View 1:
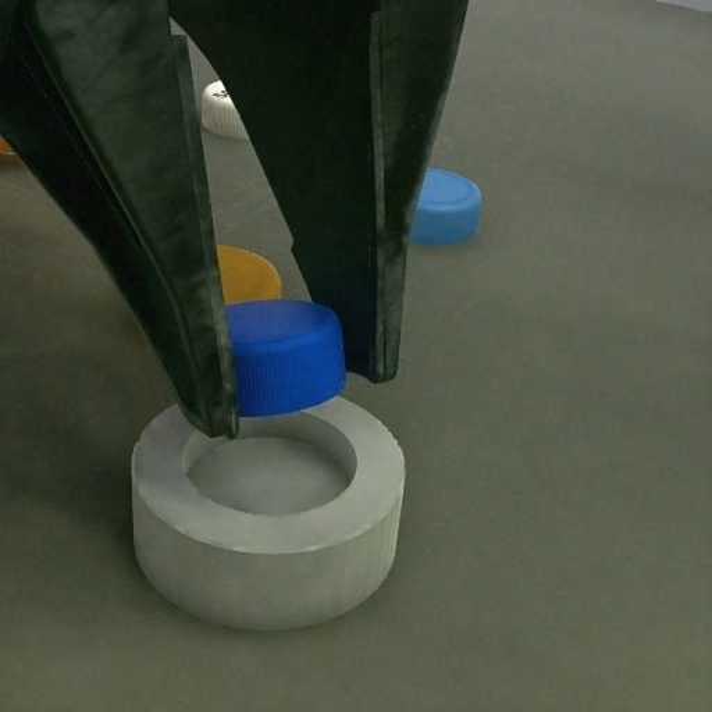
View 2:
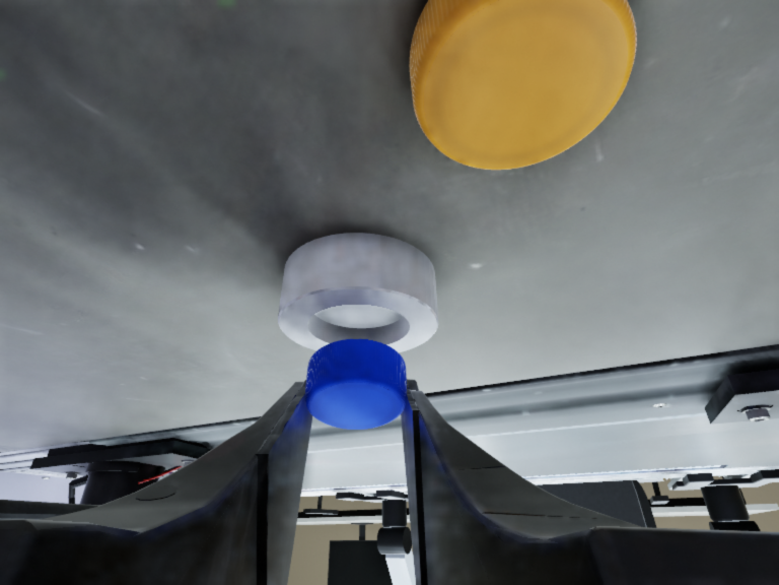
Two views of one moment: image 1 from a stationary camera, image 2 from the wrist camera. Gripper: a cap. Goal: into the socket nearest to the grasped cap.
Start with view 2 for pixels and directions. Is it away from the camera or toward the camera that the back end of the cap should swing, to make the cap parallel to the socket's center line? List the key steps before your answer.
Leading end at (357, 369)
10 mm back along its center line: (356, 397)
If it were straight, that would be at (356, 401)
The difference has a component of 2.5 px toward the camera
At about 0.92 px/mm, that's 2.5 / 0.92 = 2.7 mm
Its back end leans asin(2.7 / 10) = 16° that way, so its leading end points away from the camera
=> away

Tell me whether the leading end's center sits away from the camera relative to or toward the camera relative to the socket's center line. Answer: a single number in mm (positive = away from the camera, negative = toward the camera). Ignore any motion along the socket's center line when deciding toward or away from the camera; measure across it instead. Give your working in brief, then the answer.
View 2: leading end at (357, 369), socket at (358, 328)
View 1: leading end at (266, 386), socket at (270, 457)
Let g be the gap along the axis, d the offset away from view 2's camera, and s the offset to the right in view 2
s ≈ -0.2 mm
In view 2 it looks 13.2 mm out along the axis: 0.91 g + 0.42 d = 13.2
In view 1 it looks 13.7 mm out along the axis: 0.79 g - 0.53 d + 0.31 s = 13.7
Solving: g = 15.7 mm, d = -2.6 mm
=> -2.6
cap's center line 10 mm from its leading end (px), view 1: (261, 337)
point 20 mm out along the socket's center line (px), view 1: (274, 374)
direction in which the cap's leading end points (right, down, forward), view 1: [0.06, 0.94, 0.33]
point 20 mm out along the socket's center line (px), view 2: (357, 385)
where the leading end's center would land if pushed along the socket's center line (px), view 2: (358, 325)
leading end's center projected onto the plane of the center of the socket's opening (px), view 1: (263, 450)

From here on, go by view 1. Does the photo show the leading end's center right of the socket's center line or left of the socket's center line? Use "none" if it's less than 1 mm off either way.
left

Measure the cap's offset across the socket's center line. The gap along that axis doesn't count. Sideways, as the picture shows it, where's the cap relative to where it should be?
Too far left

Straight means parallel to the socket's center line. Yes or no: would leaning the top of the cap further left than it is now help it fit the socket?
no

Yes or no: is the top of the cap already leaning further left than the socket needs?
yes
